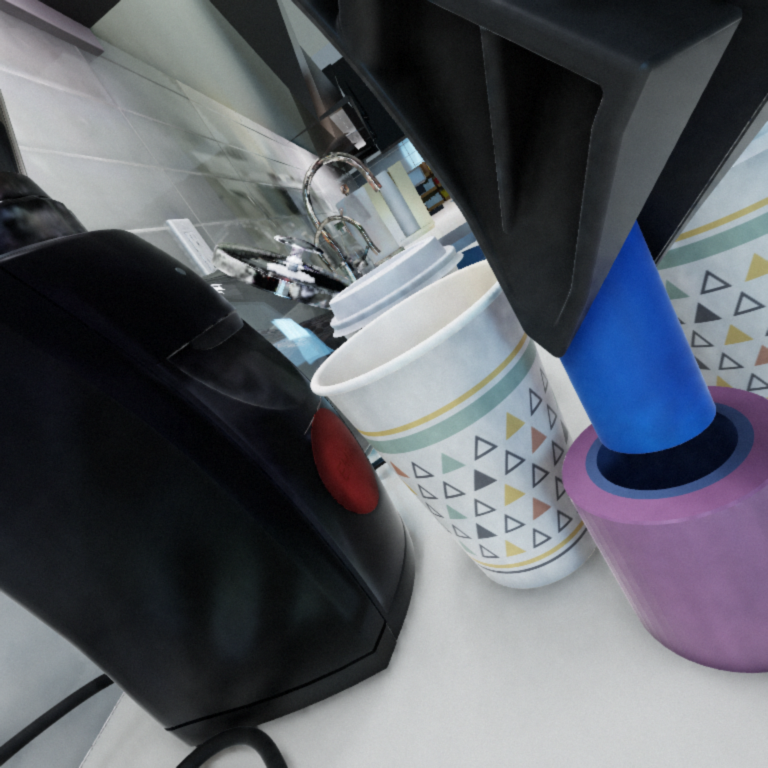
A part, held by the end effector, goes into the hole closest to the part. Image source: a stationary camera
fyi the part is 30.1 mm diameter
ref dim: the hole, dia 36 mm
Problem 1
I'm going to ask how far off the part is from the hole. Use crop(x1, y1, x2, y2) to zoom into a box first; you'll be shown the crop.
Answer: crop(458, 250, 768, 560)
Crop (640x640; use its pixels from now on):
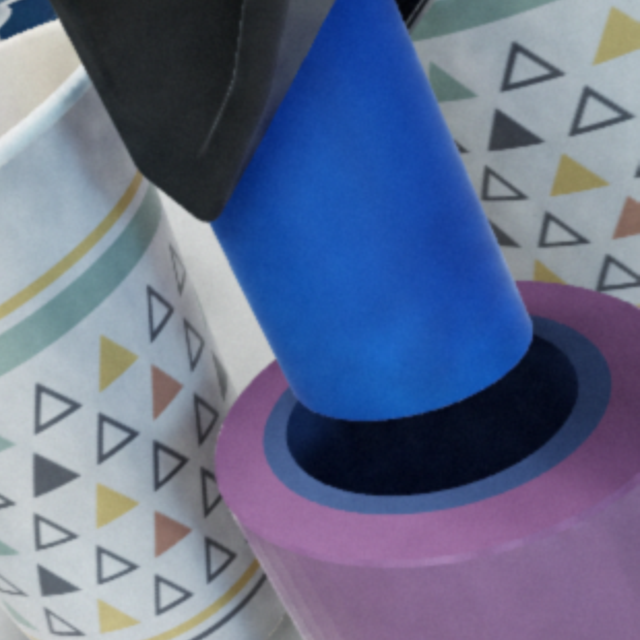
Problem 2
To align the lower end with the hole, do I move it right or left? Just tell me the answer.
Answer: Left
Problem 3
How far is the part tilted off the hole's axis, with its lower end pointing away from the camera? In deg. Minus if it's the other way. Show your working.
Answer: If it were straight, the part would be seen about 56° from end-on
It's seen about 60° from end-on
Its back end leans 60 - 56 = 4° away from the camera, so its lower end points towards the camera
=> -4
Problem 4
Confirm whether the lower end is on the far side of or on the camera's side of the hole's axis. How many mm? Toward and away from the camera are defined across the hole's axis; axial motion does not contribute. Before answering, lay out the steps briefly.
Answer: Lower end at (405, 356), hole at (419, 404)
Gap along the axis ≈ 7.1 mm
Pushed straight in, it lands at (424, 396)
Its miss has a component of 6.2 px away from the camera
Scale that way ≈ 4.5 px/mm
Offset = 6.2 / 4.5 = 1.4 mm
=> Far side, 1.4 mm
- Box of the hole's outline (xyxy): [286, 324, 577, 495]
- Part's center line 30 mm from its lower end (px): (319, 165)
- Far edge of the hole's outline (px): (388, 338)
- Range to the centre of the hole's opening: 15.7 cm
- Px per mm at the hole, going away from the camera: 4.5
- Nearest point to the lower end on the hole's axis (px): (400, 364)
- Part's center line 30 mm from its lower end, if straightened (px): (317, 172)
